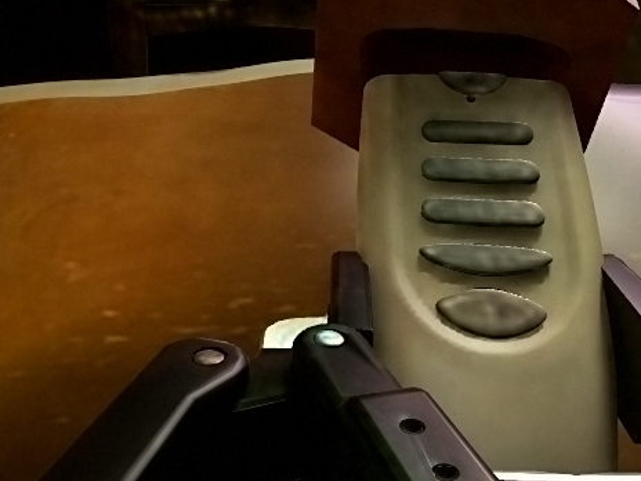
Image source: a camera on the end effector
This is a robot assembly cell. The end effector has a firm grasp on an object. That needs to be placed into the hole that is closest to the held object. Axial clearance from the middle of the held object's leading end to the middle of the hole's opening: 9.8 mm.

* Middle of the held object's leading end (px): (461, 100)
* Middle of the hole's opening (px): (461, 73)
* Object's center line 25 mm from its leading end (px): (468, 184)
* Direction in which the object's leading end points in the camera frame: [0.03, -0.86, 0.51]
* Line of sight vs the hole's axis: 34.8 degrees
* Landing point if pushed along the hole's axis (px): (461, 76)
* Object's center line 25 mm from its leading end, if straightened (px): (463, 169)
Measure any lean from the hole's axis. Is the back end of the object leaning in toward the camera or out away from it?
away
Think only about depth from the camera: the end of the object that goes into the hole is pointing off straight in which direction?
Toward the camera
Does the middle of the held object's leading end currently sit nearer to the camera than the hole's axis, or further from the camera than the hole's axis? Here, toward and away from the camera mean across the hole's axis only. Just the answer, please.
Further
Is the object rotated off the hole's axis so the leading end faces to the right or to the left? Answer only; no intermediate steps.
Left
